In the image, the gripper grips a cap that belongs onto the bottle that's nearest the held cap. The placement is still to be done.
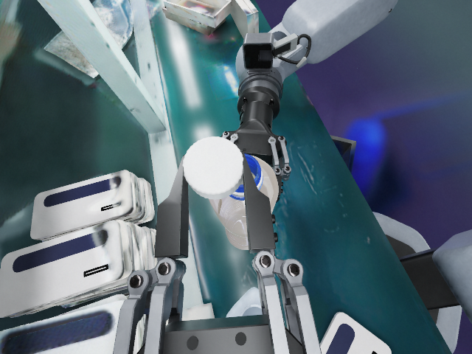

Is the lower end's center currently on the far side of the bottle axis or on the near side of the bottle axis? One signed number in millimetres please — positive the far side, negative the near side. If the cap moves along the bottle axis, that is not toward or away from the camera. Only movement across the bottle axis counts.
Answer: -13.0
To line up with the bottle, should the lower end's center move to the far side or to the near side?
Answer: Far side
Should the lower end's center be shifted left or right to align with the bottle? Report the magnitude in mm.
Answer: 18.5 mm right
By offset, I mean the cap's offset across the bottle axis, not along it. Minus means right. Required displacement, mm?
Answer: -18.5 mm
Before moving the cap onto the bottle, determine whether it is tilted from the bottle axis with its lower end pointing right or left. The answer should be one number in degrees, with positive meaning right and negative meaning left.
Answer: -2
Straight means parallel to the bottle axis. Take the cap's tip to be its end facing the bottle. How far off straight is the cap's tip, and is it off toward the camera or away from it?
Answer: 9°, away from the camera
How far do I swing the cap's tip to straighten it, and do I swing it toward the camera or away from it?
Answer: 9°, toward the camera
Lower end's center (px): (215, 171)
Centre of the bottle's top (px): (241, 169)
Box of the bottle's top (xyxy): [222, 153, 260, 187]
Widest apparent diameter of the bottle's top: 38 px
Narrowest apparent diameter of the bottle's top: 34 px
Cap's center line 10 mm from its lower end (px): (214, 166)
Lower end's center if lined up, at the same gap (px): (239, 149)
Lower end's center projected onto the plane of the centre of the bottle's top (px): (220, 188)
